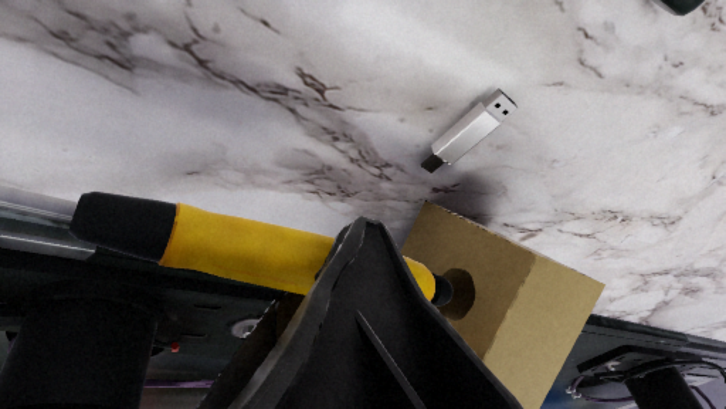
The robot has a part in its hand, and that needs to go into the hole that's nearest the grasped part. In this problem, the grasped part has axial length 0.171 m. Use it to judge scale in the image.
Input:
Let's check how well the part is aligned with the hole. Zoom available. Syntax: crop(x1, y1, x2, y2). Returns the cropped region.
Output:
crop(400, 220, 550, 370)
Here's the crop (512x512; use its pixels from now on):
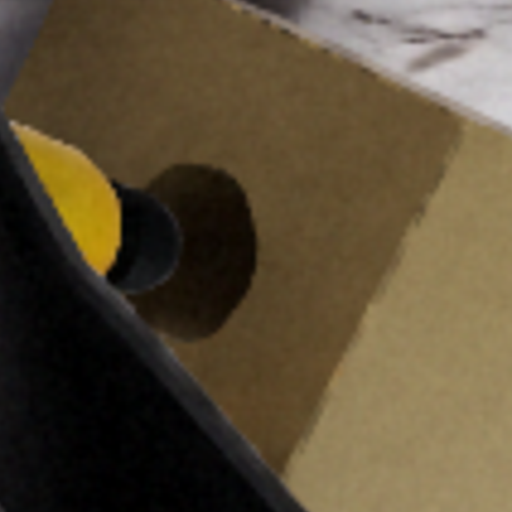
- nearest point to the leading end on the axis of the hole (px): (113, 230)
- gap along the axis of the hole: 12.9 mm
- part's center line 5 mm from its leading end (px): (125, 239)
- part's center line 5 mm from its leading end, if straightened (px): (125, 237)
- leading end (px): (155, 246)
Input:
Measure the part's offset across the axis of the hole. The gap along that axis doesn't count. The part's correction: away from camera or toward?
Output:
Away from the camera.
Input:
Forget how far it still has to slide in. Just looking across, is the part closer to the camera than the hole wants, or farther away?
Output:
closer
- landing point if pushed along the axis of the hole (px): (227, 266)
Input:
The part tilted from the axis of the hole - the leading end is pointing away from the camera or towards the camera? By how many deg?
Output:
away, 1°
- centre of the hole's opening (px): (184, 250)
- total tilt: 3°
